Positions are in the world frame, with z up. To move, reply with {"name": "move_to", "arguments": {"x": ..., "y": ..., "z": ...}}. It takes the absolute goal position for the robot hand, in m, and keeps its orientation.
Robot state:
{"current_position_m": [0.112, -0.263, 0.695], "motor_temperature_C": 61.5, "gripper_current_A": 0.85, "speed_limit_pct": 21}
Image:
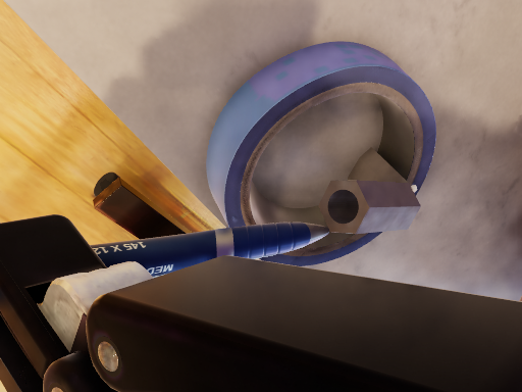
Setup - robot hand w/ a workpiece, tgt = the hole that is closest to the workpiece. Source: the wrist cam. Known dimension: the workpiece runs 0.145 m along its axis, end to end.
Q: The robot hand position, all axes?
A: [0.112, -0.263, 0.695]
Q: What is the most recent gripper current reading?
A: 0.85 A
